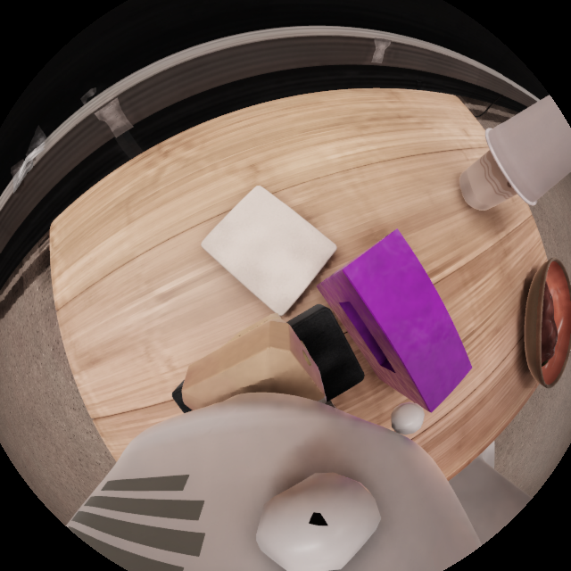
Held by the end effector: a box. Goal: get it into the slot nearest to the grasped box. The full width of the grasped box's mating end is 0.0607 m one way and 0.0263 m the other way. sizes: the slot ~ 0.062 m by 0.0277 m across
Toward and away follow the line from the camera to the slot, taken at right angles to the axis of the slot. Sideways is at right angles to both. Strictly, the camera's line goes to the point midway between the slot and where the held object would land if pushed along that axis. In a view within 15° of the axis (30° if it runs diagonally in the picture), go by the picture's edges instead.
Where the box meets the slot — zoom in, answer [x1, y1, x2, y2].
[280, 250, 450, 420]
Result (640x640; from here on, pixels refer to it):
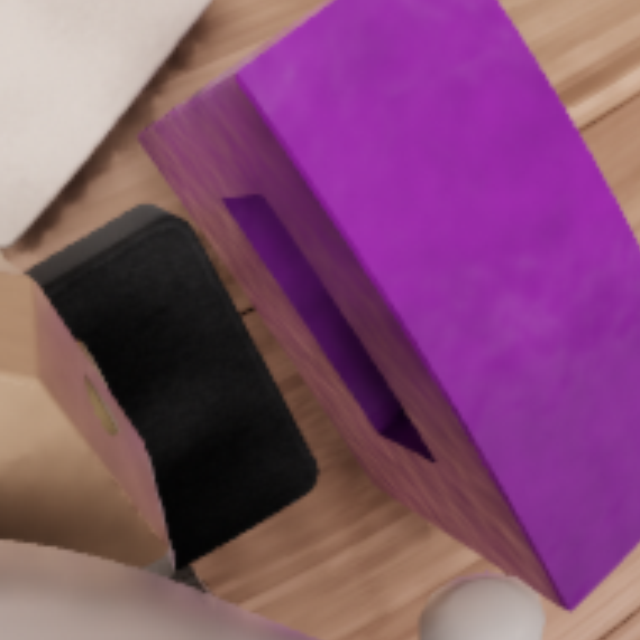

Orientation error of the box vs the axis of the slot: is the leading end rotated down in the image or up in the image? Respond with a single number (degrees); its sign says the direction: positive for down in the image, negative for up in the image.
+5.5

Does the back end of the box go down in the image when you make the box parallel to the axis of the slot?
yes

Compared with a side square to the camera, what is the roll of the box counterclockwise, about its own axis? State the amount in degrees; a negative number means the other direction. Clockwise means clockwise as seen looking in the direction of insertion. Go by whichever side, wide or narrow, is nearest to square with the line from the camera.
-21.6

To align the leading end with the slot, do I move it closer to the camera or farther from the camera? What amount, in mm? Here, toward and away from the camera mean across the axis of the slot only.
Can't tell exactly from this view: probably between 11.0 mm closer and 0.0 mm. A closer look or another angle would help.

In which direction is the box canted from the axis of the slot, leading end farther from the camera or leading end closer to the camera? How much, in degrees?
1.1° closer

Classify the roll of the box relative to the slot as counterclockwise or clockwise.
clockwise

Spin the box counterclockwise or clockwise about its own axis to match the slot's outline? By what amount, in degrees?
6.3° counterclockwise
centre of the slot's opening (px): (328, 328)
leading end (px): (242, 335)
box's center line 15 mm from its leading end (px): (173, 377)
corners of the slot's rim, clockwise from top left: (219, 198), (262, 193), (438, 465), (376, 433)
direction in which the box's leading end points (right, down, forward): [0.86, -0.50, 0.03]
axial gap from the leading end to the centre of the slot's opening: 13.7 mm
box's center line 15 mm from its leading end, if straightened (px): (178, 383)
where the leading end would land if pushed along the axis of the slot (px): (297, 292)
